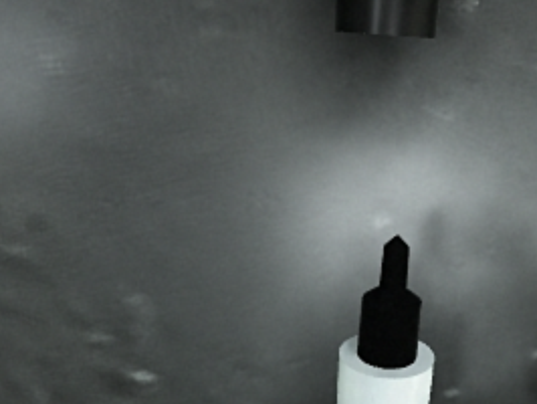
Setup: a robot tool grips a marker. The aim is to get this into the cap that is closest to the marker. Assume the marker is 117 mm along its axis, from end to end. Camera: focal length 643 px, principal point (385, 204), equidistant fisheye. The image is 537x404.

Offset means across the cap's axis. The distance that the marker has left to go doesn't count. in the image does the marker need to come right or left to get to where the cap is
left
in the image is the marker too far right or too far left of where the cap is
too far right
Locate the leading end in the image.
(397, 234)
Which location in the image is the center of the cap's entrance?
(385, 34)
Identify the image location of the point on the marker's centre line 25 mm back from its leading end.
(385, 374)
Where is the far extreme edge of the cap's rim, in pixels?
(385, 34)
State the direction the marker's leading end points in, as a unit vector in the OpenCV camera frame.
[0.08, -0.96, -0.27]
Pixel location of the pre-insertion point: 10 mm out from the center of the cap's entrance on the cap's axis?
(380, 96)
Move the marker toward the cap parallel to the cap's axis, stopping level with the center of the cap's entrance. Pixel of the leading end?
(413, 37)
